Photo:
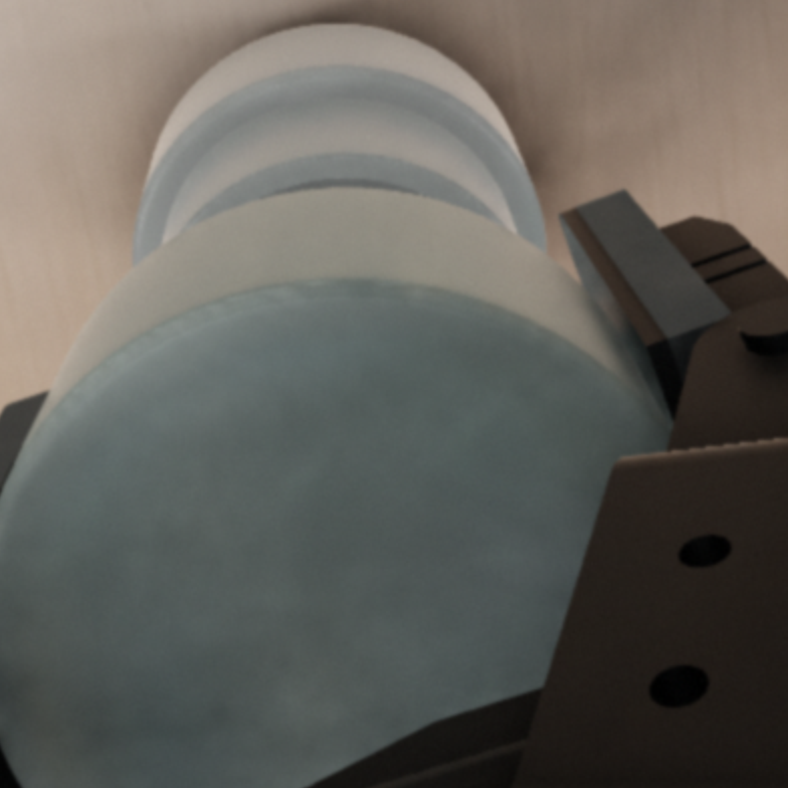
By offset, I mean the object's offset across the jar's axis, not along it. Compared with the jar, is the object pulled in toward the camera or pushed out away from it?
Pulled in
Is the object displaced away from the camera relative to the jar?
No
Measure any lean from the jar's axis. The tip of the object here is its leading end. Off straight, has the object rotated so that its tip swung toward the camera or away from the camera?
Away from the camera
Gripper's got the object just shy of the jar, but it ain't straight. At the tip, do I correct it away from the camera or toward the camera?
Toward
